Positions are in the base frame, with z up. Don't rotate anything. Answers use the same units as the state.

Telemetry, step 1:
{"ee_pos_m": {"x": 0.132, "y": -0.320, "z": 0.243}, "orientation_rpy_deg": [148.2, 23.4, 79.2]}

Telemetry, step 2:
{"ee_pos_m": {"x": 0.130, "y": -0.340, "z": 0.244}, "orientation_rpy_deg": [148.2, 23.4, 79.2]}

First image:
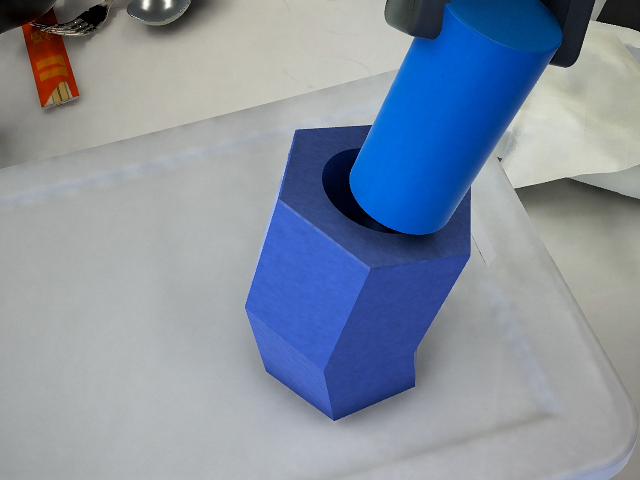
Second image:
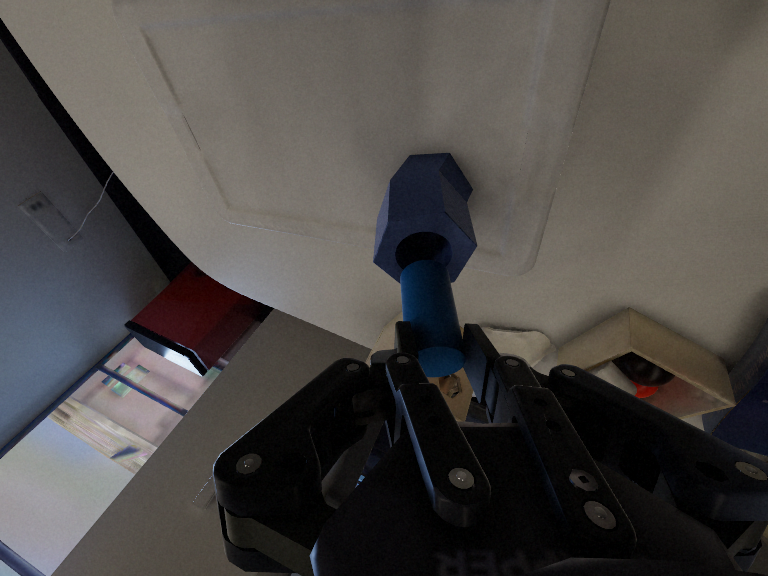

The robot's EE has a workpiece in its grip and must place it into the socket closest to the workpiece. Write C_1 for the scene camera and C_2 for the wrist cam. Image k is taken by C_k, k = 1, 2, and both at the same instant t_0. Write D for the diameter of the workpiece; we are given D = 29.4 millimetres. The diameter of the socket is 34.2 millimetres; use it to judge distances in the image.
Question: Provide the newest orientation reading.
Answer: [148.2, 23.4, 79.2]

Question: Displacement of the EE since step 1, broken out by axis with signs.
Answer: {"x": -0.002, "y": -0.020, "z": 0.001}
